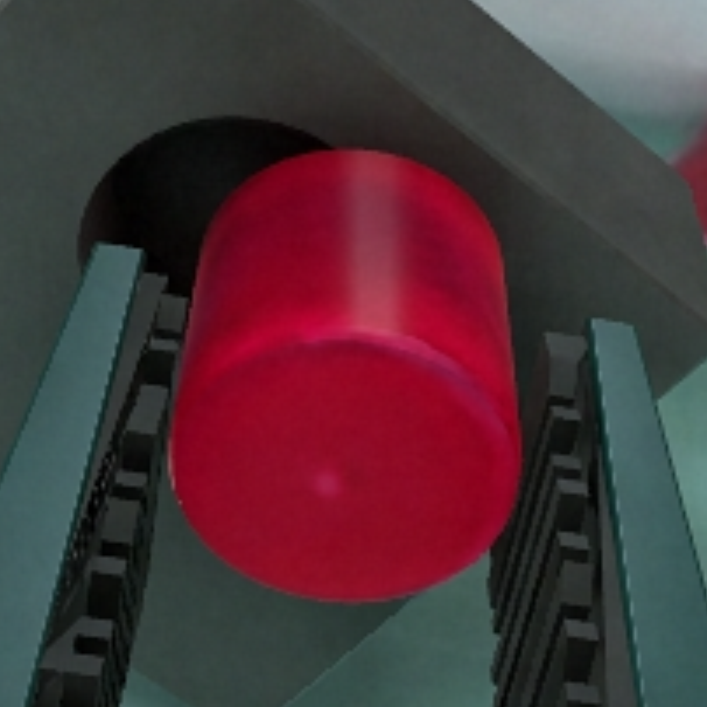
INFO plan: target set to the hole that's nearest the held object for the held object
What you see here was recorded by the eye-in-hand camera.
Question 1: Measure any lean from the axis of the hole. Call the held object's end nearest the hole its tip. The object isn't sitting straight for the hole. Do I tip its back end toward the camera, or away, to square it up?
Toward
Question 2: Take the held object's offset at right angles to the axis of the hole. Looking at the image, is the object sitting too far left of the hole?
No
